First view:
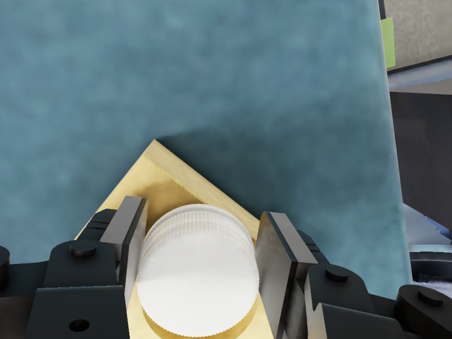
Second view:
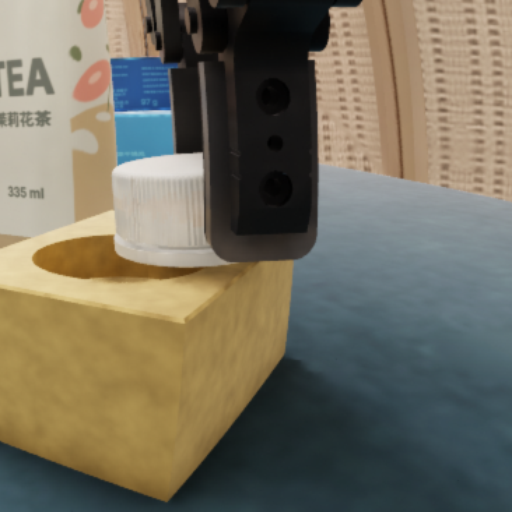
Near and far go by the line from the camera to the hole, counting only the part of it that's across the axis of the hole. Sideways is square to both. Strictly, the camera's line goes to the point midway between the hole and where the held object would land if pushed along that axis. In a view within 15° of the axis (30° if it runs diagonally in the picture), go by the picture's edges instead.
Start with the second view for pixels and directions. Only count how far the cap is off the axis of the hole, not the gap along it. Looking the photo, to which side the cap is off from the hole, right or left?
Right
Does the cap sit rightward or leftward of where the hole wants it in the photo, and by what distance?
Rightward, 16.8 mm
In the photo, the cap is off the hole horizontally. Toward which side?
The right side
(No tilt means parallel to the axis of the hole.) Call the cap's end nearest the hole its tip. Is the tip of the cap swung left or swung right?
It's swung right.
